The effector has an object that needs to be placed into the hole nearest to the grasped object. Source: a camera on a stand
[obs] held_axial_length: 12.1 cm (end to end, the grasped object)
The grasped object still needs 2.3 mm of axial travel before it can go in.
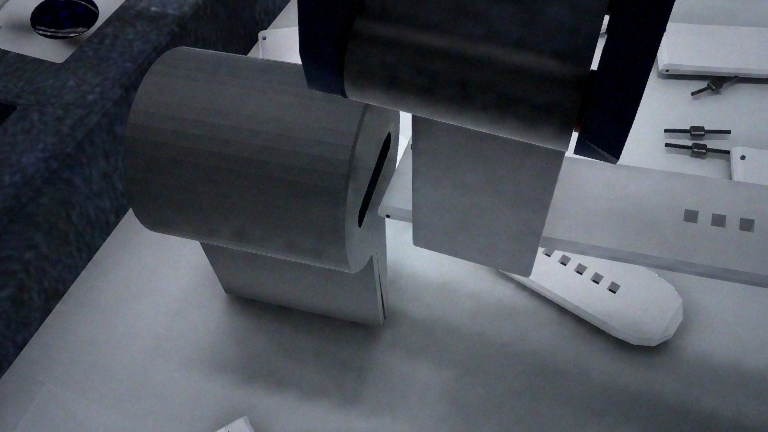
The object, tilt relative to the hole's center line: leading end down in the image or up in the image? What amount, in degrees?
Down, 0.6 degrees

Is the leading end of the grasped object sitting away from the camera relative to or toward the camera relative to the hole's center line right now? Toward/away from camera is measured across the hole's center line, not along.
Away

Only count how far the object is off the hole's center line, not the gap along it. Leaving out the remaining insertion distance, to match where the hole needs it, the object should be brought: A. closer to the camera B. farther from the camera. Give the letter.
A

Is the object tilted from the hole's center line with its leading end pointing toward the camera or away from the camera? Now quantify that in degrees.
Away, 6.9 degrees

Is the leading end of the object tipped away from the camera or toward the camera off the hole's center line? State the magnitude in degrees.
Away, 6.9 degrees
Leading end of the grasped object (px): [396, 172]
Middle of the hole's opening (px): [375, 176]
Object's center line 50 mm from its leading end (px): [660, 216]
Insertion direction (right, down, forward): [-0.96, -0.18, 0.20]
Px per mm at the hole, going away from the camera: 1.2
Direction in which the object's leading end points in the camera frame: [-0.93, -0.17, 0.32]
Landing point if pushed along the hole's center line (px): [385, 170]
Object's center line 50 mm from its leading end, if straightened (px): [656, 218]
